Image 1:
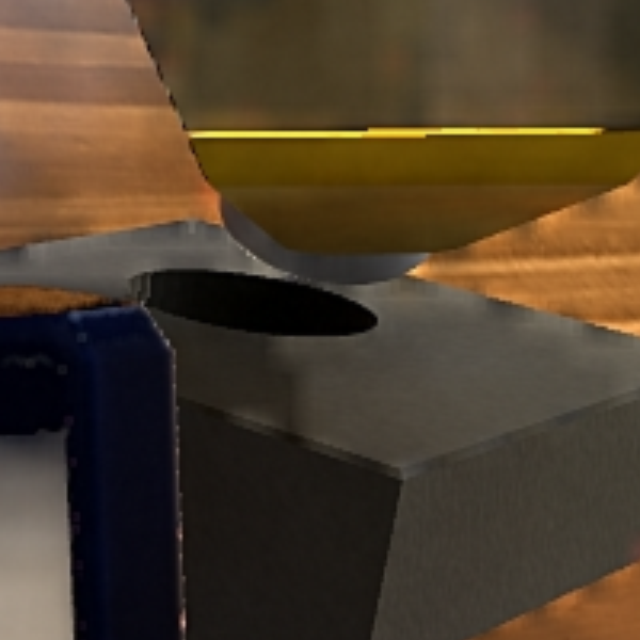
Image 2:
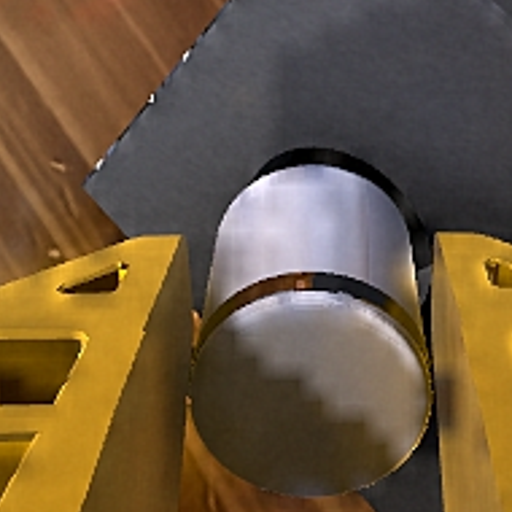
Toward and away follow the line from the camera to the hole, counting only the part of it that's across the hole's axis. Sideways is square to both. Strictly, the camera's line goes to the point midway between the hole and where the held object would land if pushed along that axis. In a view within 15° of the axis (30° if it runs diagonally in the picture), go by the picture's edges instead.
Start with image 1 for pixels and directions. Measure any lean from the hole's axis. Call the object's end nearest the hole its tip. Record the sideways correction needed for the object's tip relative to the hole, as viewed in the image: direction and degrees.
Right, 2°
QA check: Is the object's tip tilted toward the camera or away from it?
The tip is tilted 25° away from the camera.
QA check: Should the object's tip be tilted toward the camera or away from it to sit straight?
The tip should be tilted 25° toward the camera.
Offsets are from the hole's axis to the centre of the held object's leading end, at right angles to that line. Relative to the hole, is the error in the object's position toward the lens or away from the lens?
Toward the lens
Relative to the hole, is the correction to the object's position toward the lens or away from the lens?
Away from the lens
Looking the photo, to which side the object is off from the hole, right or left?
Right
